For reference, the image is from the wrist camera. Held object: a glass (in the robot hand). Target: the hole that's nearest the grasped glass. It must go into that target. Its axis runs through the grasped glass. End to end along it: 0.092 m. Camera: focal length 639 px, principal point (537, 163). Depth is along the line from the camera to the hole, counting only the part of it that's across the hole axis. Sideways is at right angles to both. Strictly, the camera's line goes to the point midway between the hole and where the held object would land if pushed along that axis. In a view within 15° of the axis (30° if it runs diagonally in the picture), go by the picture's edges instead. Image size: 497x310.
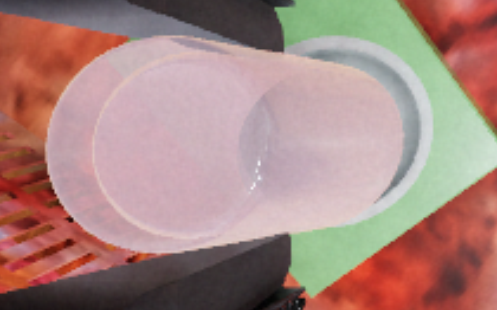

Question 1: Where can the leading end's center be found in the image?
(318, 146)

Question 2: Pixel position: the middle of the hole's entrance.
(330, 134)

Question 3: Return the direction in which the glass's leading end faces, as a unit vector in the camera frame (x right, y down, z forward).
[0.06, -0.03, 1.00]

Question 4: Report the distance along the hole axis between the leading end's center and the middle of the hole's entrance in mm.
Can't tell exactly at this size: roughly 0 to 23 mm. A closer look would settle it.

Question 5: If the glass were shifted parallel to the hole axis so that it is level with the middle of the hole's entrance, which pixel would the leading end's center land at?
(324, 142)

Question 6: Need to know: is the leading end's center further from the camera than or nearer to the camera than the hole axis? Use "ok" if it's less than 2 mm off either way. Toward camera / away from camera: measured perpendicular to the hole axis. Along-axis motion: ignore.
Further

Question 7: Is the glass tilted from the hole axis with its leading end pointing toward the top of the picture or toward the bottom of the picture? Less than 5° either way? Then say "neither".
Down
